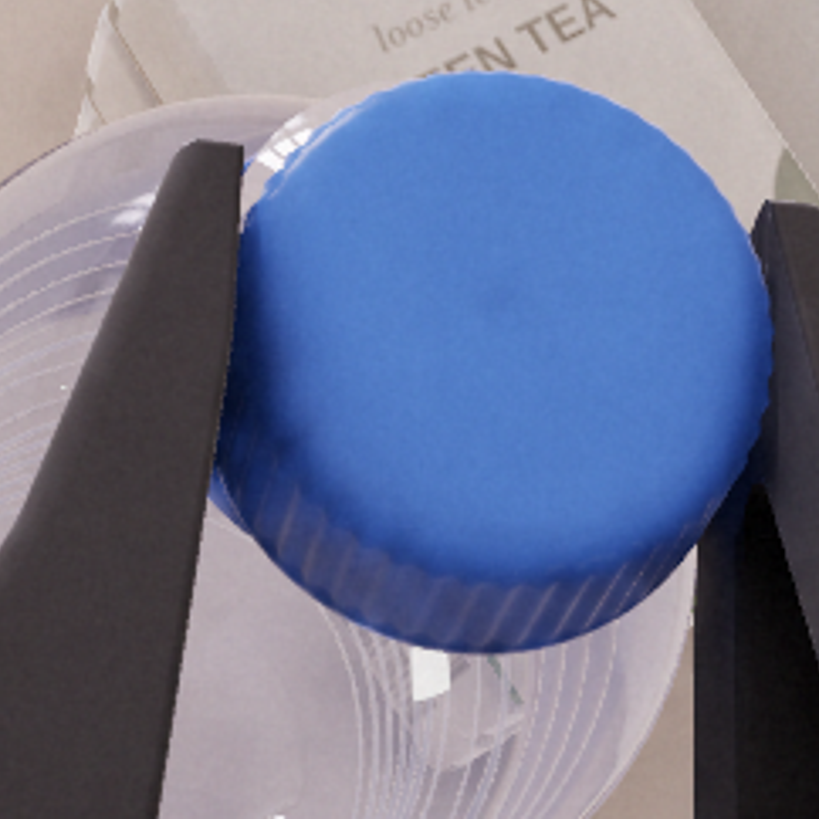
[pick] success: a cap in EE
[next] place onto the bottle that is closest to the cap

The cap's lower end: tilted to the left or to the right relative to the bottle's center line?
Right
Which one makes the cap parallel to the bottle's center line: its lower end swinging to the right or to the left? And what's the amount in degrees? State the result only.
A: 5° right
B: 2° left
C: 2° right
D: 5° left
D
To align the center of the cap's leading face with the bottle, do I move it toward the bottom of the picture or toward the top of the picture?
Up
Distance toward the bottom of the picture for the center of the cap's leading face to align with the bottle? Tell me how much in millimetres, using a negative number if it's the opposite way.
-9.0
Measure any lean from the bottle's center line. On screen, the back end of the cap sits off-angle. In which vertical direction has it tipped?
Up
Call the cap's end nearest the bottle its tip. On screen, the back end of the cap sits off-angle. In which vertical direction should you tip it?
Down
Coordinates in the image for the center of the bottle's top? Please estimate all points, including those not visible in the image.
[435, 277]
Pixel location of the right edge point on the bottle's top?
[645, 292]
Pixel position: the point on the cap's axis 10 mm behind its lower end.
[498, 329]
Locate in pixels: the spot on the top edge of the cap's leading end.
[463, 154]
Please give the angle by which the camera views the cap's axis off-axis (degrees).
22°
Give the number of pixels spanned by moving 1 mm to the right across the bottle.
16.6
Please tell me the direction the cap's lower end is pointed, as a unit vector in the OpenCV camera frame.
[-0.12, 0.41, 0.91]
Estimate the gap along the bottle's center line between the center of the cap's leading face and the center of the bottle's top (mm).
5.8 mm
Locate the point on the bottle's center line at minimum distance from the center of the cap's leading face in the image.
[459, 243]
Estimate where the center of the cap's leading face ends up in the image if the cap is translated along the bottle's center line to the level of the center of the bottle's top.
[444, 424]
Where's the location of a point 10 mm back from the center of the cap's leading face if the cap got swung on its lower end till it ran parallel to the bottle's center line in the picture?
[515, 339]
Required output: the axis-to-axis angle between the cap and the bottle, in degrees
6°
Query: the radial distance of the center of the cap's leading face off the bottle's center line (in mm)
9.0 mm
